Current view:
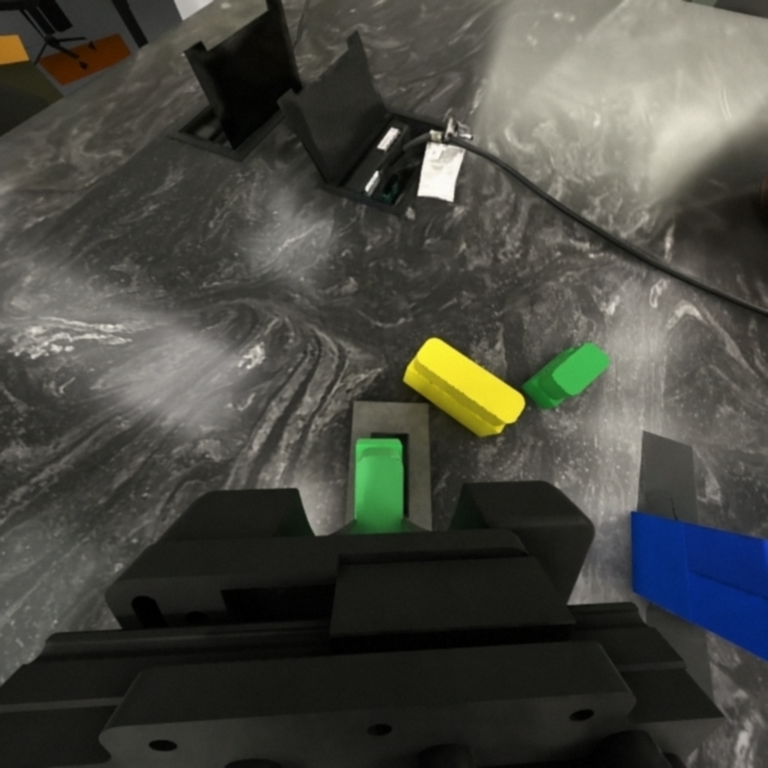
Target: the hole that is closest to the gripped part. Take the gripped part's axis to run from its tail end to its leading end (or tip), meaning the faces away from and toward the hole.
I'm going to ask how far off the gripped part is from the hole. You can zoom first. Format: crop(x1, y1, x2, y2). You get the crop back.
crop(290, 390, 470, 570)
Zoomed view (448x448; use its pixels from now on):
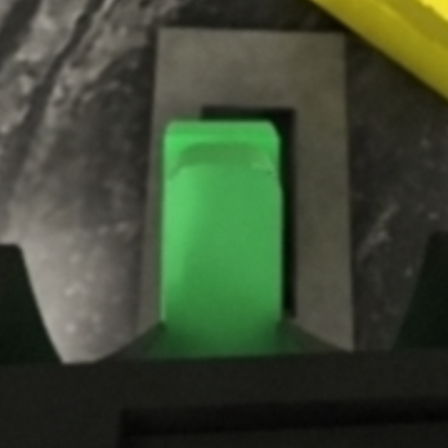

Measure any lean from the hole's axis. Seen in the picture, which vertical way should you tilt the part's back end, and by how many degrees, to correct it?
Up, 16°

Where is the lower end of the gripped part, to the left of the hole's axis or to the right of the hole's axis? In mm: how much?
Left, 8.9 mm

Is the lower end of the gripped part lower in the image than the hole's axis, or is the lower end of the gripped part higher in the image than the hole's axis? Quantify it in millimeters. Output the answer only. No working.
Lower, 4.4 mm

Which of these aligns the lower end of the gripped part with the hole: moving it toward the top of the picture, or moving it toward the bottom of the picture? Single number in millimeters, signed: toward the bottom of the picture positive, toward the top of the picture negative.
-4.4

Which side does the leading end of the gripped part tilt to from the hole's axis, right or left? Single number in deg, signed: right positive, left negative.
-1

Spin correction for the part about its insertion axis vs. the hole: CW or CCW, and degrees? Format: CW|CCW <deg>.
CW 2
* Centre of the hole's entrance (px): (246, 206)
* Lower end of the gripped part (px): (219, 226)
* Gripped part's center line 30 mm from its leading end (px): (222, 273)
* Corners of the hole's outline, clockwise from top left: (199, 104), (296, 107), (297, 319), (189, 316)
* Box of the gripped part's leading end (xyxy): [166, 121, 271, 332]
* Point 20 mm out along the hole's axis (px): (249, 211)

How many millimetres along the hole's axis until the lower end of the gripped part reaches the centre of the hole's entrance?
Can't tell exactly when looking along the axis: roughly 6 to 27 mm. A look from the side would settle it.
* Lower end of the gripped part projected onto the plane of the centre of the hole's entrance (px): (219, 221)
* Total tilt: 16 degrees
